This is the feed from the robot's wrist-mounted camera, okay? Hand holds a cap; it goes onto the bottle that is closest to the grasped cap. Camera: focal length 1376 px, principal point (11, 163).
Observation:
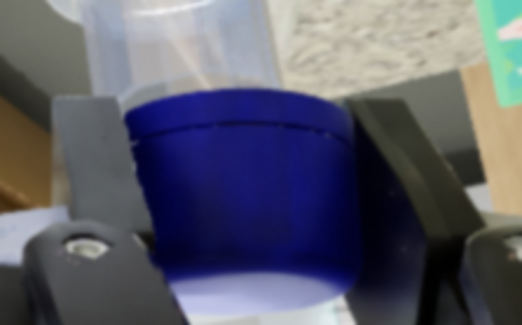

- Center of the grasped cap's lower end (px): (229, 129)
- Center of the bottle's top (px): (191, 107)
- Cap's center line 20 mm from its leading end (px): (236, 292)
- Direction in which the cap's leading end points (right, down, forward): [0.01, -0.95, 0.30]
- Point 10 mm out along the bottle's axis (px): (204, 182)
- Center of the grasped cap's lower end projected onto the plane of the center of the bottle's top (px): (222, 95)
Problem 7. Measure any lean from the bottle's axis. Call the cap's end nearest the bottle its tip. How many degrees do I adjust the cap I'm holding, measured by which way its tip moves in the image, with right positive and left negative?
-7°
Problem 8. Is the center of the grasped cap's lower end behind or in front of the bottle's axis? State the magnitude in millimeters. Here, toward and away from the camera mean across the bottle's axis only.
In front, 2 mm
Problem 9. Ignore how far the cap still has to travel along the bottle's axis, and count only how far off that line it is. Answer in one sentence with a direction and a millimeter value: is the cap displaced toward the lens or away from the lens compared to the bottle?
It is displaced 2 mm toward the lens.
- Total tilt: 7 degrees
